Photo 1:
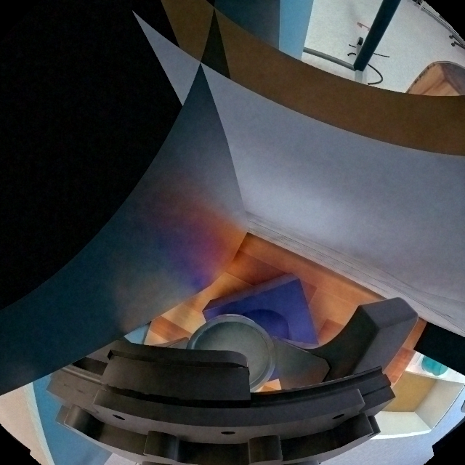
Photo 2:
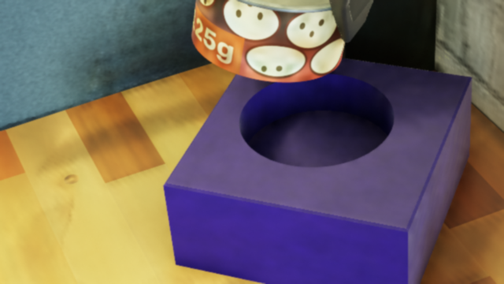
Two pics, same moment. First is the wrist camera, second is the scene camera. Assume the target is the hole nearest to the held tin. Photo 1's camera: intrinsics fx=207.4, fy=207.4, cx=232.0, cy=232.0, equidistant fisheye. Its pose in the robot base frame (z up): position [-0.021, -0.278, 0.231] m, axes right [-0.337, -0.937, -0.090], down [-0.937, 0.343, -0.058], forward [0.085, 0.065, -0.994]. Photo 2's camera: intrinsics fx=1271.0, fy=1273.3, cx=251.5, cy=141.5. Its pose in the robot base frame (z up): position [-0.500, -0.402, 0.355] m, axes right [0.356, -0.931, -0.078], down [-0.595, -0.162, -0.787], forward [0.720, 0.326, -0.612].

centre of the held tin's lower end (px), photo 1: (230, 347)
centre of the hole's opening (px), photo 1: (260, 338)
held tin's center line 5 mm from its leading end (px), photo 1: (230, 349)
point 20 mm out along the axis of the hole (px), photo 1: (260, 348)
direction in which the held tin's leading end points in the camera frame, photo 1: [-0.01, 0.27, 0.96]
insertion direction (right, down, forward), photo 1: [0.09, 0.06, 0.99]
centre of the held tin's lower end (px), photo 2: (267, 44)
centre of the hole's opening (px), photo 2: (316, 118)
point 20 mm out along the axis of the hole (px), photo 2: (313, 78)
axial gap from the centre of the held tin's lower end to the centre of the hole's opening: 25.0 mm
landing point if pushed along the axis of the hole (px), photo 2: (271, 93)
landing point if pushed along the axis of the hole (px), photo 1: (233, 336)
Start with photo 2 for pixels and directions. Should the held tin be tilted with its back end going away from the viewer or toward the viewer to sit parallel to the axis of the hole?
toward
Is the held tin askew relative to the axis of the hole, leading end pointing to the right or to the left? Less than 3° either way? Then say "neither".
left
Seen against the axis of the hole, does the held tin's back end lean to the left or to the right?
right
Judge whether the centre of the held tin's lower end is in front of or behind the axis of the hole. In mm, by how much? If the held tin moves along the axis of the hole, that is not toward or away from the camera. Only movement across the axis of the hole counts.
behind, 19.2 mm
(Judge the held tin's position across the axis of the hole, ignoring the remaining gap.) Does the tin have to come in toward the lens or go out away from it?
in
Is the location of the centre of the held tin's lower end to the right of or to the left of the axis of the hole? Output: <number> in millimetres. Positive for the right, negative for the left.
-17.9
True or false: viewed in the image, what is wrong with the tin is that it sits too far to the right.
False
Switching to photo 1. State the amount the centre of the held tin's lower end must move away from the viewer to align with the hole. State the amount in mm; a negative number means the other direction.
1.5
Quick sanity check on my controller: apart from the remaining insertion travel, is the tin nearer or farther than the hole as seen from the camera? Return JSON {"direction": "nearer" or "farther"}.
{"direction": "nearer"}
